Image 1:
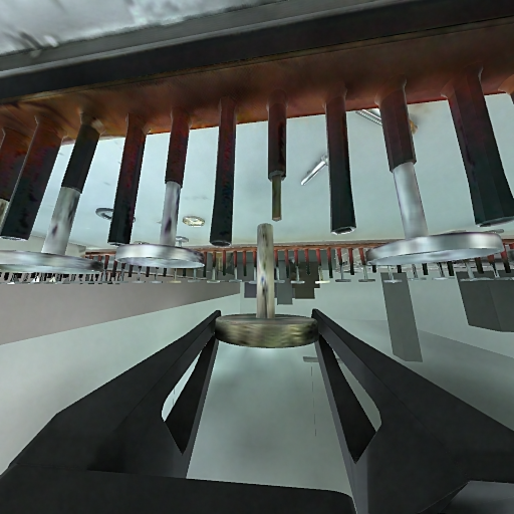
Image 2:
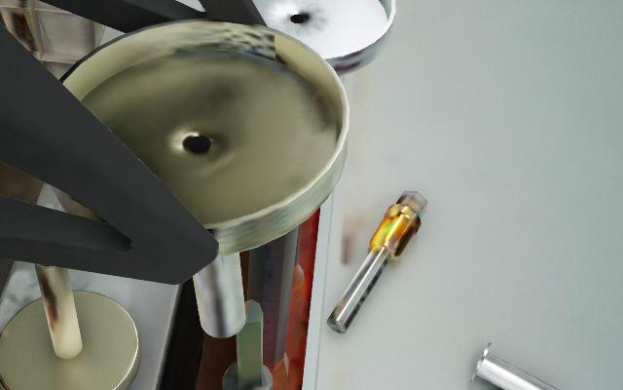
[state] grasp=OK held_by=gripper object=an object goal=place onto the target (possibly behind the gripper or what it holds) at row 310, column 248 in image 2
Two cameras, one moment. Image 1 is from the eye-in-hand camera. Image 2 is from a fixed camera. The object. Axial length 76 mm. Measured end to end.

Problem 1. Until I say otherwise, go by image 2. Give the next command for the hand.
Tilt the object's tail end 5° to the right, pivoting on its leading end. Move the object 7.1 mm to the right and 8.6 mm further from the camera. Then guide it straight on.
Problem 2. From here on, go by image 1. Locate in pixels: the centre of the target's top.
(276, 219)
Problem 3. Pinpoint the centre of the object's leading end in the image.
(265, 226)
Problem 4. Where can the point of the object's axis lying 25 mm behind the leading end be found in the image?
(265, 257)
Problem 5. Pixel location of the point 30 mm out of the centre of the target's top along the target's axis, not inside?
(277, 255)
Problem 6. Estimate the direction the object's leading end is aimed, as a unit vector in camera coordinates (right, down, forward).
[0.01, -0.96, 0.27]
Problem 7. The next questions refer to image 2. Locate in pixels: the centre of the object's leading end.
(223, 318)
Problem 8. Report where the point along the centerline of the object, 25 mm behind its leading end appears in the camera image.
(215, 262)
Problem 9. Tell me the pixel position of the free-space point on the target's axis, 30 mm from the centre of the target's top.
(252, 245)
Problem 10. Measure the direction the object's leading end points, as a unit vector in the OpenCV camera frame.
[0.01, 0.67, 0.74]
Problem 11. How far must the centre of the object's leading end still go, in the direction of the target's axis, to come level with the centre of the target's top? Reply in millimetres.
8.3 mm
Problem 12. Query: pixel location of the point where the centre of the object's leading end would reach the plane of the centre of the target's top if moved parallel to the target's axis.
(222, 335)
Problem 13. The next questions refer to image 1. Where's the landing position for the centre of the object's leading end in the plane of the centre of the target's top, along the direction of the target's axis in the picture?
(265, 217)
